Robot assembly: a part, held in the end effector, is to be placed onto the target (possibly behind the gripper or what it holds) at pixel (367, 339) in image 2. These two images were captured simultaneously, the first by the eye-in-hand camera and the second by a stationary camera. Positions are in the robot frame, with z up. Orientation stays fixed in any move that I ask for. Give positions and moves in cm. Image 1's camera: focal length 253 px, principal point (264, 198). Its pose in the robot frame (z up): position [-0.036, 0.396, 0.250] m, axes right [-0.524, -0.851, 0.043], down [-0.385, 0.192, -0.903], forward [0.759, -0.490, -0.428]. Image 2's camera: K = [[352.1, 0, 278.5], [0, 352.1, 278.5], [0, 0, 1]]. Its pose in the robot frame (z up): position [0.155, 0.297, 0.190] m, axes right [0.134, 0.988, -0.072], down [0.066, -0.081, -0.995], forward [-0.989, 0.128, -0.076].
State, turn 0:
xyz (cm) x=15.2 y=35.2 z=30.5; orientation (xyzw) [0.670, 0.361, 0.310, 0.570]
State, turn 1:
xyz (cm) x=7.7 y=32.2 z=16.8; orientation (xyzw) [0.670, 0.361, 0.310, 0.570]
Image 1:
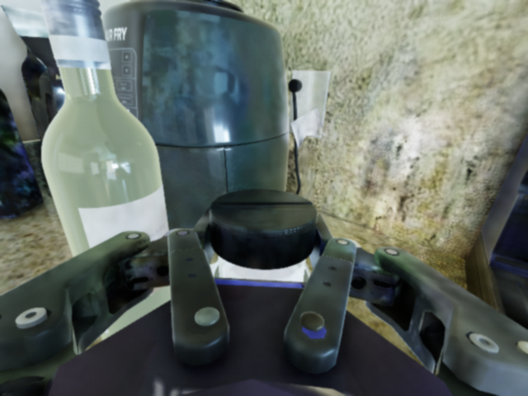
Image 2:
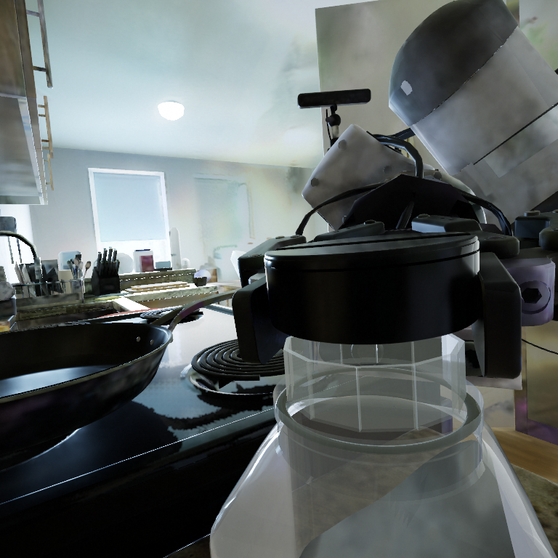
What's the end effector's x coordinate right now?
7.7
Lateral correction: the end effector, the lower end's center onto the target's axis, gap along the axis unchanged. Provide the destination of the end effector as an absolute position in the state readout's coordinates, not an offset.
x=7.7 y=32.2 z=16.8
